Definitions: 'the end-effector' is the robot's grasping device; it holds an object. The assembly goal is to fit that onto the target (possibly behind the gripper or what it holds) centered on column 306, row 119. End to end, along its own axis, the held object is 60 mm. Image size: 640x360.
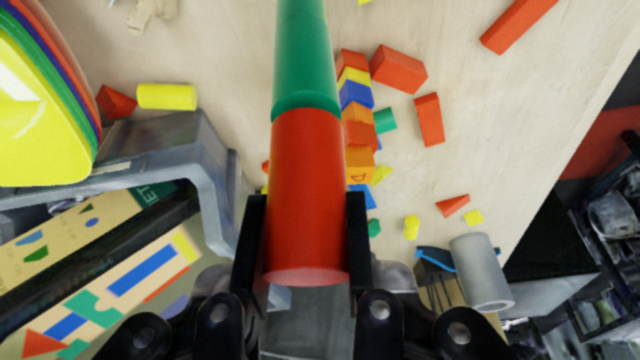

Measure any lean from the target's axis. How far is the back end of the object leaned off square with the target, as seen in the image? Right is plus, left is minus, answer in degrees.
-3°
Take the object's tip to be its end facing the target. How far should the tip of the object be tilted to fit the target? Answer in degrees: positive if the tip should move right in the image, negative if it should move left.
-3°
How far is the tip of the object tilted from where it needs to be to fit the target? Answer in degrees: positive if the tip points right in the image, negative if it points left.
+3°
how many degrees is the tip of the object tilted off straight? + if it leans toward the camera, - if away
+8°
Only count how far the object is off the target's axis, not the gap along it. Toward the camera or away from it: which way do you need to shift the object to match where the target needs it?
Toward
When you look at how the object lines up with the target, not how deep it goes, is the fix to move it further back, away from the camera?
No
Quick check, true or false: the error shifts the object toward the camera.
False
